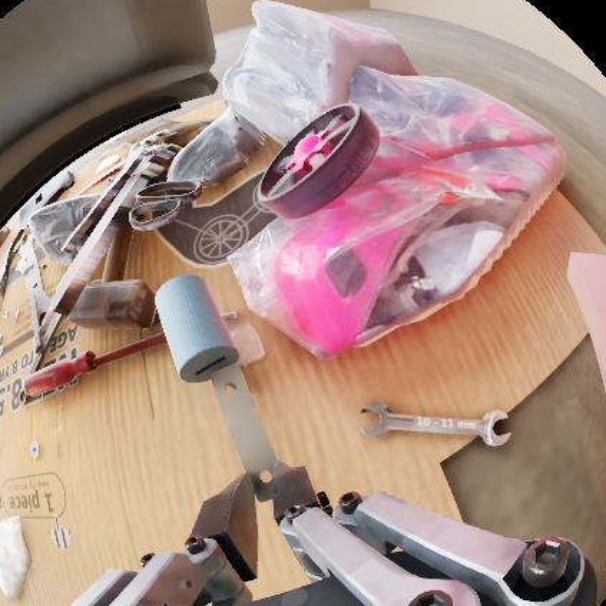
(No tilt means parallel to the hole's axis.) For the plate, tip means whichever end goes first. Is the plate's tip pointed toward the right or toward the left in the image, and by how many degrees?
Toward the right, 4°
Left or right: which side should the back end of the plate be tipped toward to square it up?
Right
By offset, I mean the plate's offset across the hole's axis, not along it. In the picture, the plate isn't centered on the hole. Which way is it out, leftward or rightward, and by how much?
Rightward, 5.8 mm
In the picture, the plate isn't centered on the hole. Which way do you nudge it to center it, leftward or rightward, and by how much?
Leftward, 5.8 mm
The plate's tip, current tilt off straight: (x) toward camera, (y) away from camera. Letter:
x
